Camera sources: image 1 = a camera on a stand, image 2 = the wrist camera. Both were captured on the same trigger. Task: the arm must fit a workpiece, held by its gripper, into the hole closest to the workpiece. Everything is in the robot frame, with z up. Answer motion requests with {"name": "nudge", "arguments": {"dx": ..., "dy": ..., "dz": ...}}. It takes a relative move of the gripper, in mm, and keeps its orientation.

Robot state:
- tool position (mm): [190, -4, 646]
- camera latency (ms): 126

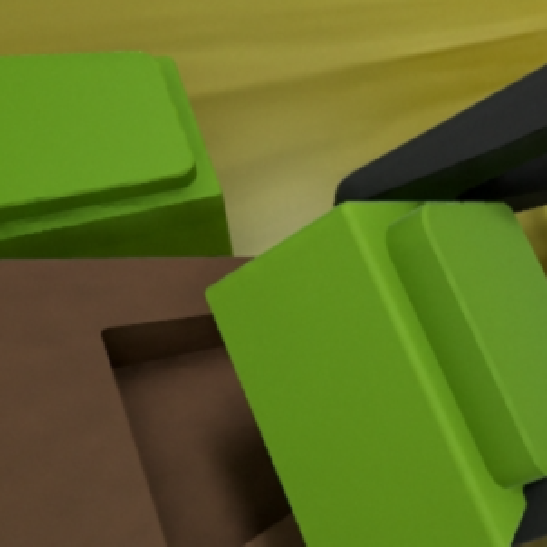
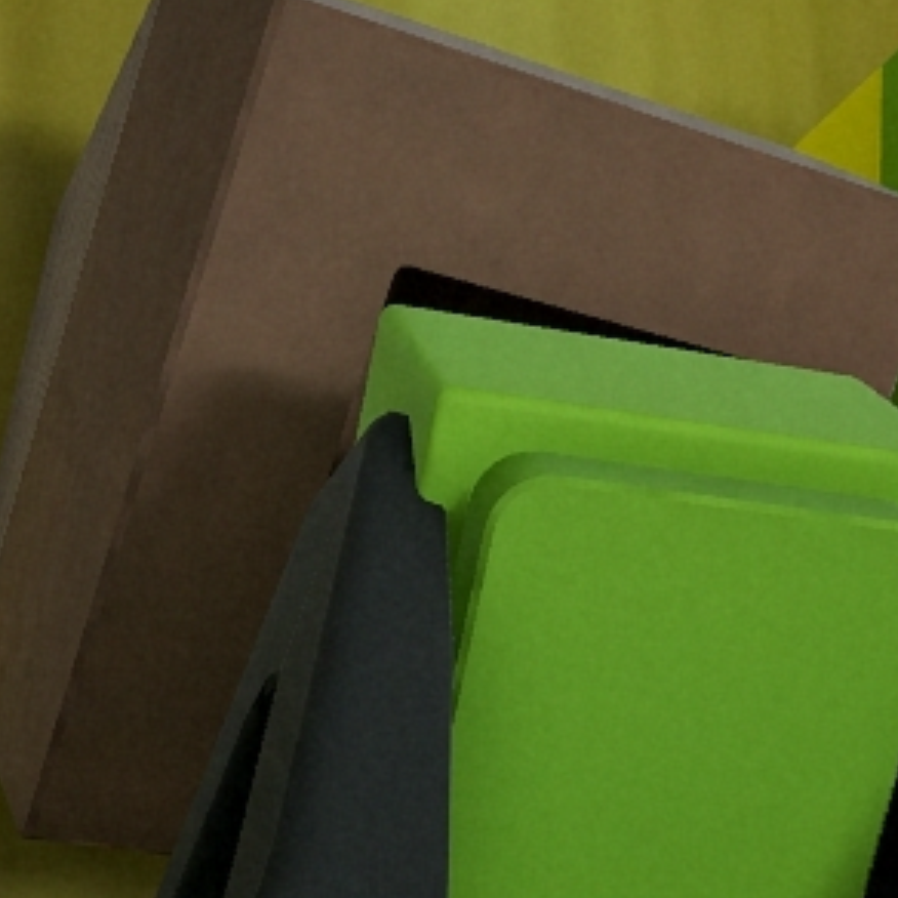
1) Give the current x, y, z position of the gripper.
[190, -4, 646]
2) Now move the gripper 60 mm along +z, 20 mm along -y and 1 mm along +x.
{"name": "nudge", "arguments": {"dx": 1, "dy": -20, "dz": 60}}
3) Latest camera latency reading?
126 ms
